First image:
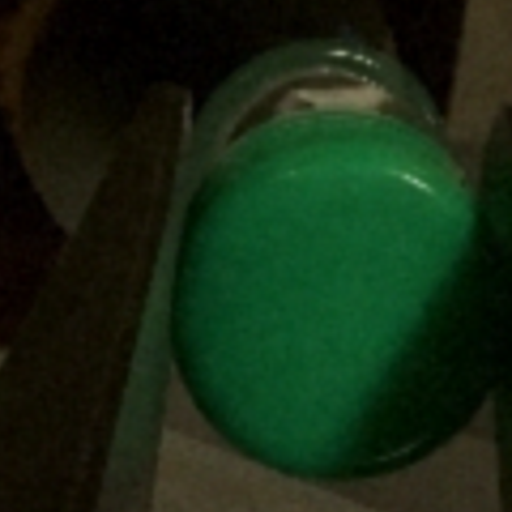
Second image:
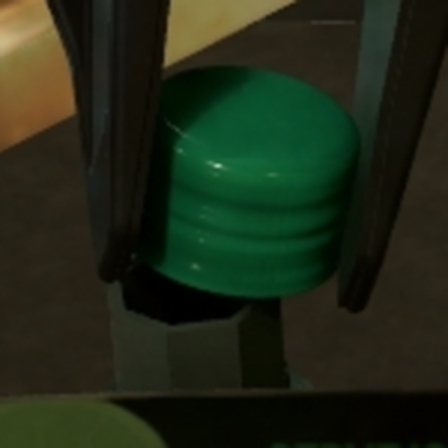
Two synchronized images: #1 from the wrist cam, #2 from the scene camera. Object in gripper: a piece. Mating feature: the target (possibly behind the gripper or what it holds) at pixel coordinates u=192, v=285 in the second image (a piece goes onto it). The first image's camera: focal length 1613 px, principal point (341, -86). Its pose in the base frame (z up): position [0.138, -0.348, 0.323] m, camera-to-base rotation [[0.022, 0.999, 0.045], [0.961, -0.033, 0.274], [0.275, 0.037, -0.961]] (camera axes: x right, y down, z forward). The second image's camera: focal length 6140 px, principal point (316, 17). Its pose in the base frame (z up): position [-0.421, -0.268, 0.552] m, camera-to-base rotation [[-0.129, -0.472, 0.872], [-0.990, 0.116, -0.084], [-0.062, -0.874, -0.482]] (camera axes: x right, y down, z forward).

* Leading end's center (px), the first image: (333, 261)
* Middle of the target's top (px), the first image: (373, 220)
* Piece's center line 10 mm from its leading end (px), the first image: (338, 295)
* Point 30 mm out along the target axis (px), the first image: (504, 317)
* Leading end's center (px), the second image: (229, 240)
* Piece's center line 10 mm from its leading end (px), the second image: (244, 164)
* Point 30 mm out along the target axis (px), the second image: (173, 53)
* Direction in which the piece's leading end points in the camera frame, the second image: [-0.17, 0.88, 0.45]
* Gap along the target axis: 3.9 mm
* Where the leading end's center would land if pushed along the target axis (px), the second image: (231, 270)
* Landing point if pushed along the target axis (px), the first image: (320, 250)
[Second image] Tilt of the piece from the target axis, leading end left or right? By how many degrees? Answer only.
14 degrees left
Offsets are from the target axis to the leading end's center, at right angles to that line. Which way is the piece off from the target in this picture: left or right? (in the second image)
right
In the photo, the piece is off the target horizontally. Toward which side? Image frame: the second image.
The right side
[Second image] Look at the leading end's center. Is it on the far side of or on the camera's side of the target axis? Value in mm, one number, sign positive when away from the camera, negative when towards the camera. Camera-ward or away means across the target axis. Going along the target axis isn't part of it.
2.5
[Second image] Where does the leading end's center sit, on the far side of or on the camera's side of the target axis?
Far side
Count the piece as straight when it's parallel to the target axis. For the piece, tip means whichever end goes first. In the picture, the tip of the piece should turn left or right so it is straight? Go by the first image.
left
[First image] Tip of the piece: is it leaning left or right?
Right.
